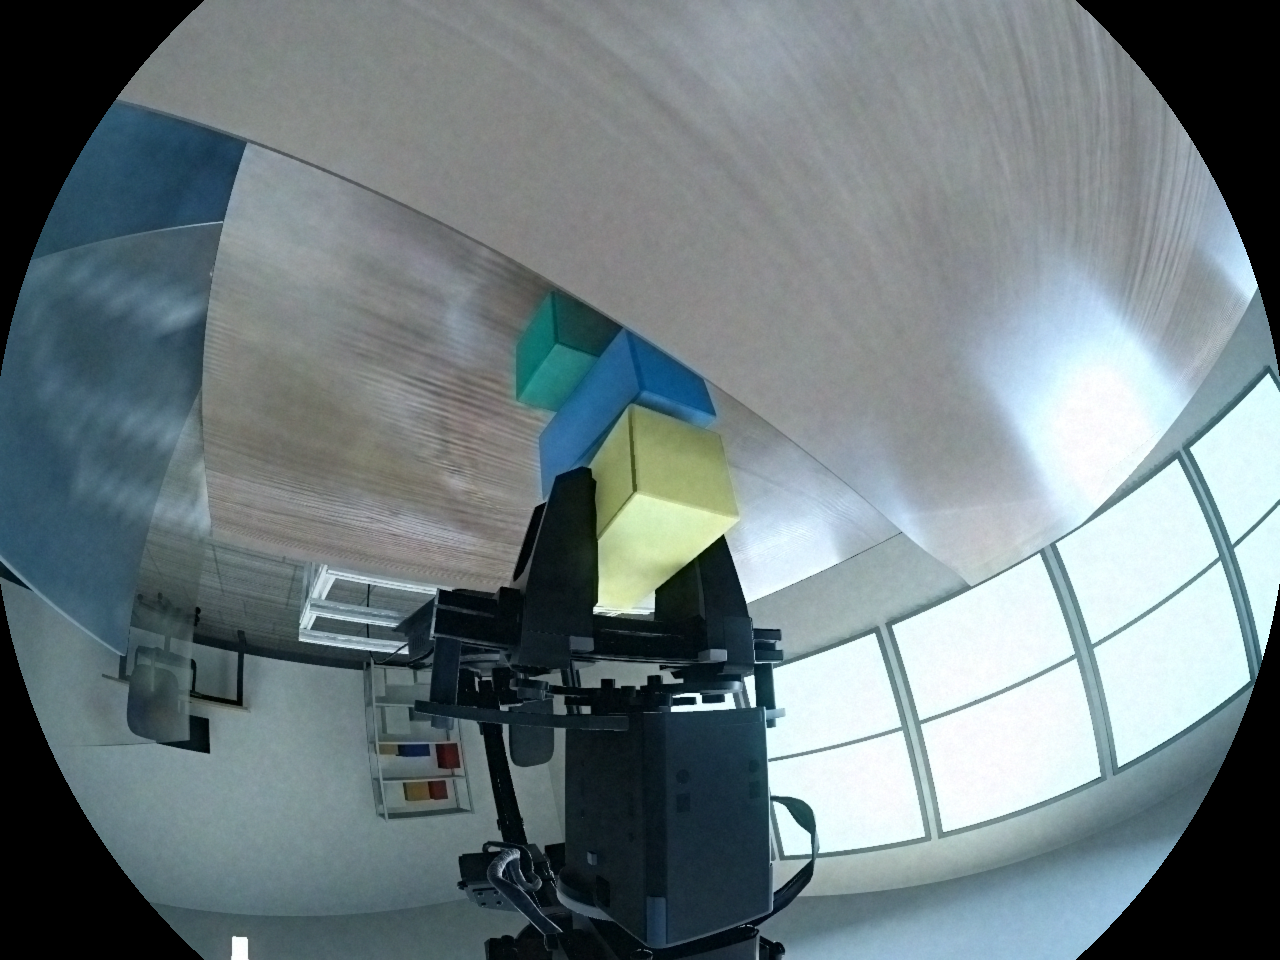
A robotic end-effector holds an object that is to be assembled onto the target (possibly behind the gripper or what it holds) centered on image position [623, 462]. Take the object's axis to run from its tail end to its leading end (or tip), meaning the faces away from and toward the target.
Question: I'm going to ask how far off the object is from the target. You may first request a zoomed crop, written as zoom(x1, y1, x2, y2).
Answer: zoom(410, 290, 750, 630)
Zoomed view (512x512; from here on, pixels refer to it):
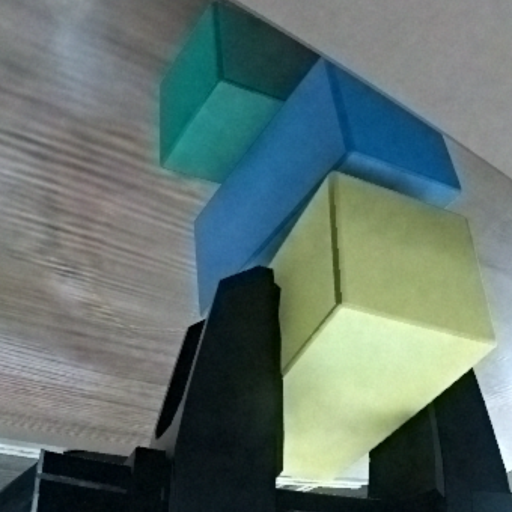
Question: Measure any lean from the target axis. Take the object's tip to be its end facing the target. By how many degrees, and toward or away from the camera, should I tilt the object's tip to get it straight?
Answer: 8 degrees, toward the camera.
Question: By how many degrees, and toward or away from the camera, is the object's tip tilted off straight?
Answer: 8 degrees, away from the camera.
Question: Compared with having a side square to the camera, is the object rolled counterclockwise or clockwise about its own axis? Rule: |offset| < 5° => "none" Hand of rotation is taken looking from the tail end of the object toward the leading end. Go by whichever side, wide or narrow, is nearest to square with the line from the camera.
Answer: Clockwise
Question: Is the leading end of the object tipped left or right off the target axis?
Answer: Right
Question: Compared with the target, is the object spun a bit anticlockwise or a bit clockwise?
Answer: anticlockwise
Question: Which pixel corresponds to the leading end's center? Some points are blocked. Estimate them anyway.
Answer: [325, 291]
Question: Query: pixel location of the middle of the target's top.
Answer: [321, 260]
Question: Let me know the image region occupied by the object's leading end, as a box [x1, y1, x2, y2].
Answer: [211, 166, 469, 376]
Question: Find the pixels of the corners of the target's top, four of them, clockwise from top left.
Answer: [350, 149], [468, 192], [301, 335], [196, 319]
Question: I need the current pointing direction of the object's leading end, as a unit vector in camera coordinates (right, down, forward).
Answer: [-0.06, -0.79, 0.62]
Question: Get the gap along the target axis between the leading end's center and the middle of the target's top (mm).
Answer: 7.7 mm
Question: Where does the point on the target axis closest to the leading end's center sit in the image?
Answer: [327, 291]
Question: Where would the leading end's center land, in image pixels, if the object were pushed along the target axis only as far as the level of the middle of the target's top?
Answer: [319, 259]
